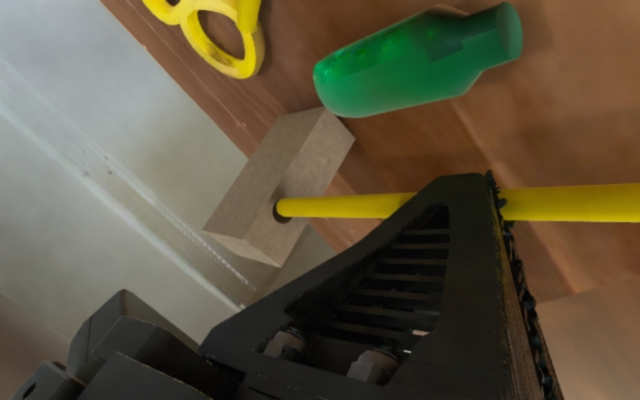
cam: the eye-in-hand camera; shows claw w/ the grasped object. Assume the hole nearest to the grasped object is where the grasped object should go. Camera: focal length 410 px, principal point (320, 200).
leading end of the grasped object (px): (281, 207)
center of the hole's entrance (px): (283, 211)
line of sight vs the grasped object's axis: 36.0°
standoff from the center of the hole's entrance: 0.0014 m
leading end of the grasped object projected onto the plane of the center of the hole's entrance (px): (279, 207)
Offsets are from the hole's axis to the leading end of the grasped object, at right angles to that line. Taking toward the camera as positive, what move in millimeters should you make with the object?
-2.1 mm
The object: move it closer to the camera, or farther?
Farther
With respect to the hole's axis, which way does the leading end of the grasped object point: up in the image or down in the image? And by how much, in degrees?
down, 2.8°
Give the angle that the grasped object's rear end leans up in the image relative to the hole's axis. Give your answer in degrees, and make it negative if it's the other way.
2.8
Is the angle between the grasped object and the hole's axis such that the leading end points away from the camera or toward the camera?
toward
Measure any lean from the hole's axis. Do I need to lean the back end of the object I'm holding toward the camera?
Yes.
